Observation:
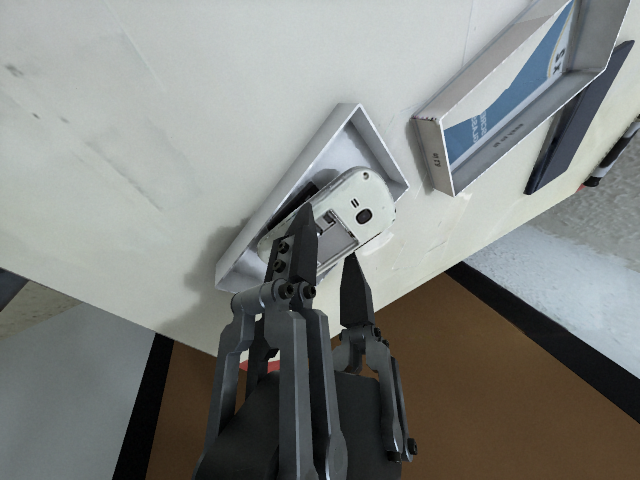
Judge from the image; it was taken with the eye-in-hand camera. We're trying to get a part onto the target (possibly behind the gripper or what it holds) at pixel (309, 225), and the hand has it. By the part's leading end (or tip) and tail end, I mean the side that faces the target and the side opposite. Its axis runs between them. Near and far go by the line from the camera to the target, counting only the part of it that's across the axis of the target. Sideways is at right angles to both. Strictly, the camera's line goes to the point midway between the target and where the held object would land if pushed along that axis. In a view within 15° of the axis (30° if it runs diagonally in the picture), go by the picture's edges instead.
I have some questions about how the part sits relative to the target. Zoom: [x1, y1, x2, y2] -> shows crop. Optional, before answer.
[220, 70, 420, 270]
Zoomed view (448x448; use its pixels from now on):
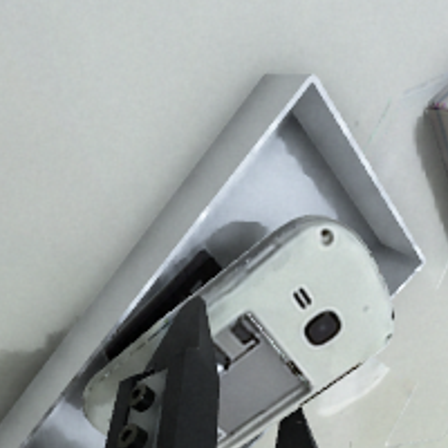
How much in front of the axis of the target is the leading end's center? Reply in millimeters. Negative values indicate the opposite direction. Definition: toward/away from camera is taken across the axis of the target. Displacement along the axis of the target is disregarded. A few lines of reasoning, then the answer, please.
Leading end at (236, 351), target at (200, 347)
Gap along the axis ≈ 18.1 mm
Pushed straight on, it lands at (218, 327)
Its miss has a component of 5.8 px toward the viewer
Scale that way ≈ 2.11 px/mm
Offset = 5.8 / 2.11 = 2.7 mm
Final answer: 2.7
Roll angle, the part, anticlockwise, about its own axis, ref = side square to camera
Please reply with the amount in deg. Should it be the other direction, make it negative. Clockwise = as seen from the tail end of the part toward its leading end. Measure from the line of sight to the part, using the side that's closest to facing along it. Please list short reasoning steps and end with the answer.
Across its leading end, its midline runs from (129, 432) to (361, 257)
Square to the camera, that would run from (108, 414) to (370, 285)
So it's rolled about 14° anticlockwise
Final answer: 14
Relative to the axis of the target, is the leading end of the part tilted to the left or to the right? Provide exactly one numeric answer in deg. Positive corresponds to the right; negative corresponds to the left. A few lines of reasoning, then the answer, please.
Leading end at (236, 351)
10 mm back along its center line: (245, 368)
If it were straight, that would be at (248, 366)
The difference has a component of 4.1 px to the left
At about 3.0 px/mm, that's 4.1 / 3.0 = 1.4 mm
Its tail end leans asin(1.4 / 10) = 8° that way, so its leading end points to the right
Final answer: 8
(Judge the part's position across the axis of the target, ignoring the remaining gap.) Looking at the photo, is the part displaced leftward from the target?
No
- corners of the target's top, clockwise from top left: (102, 358), (212, 252), (284, 338), (191, 421)
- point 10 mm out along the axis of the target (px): (209, 360)
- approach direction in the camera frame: [-0.37, -0.55, 0.74]
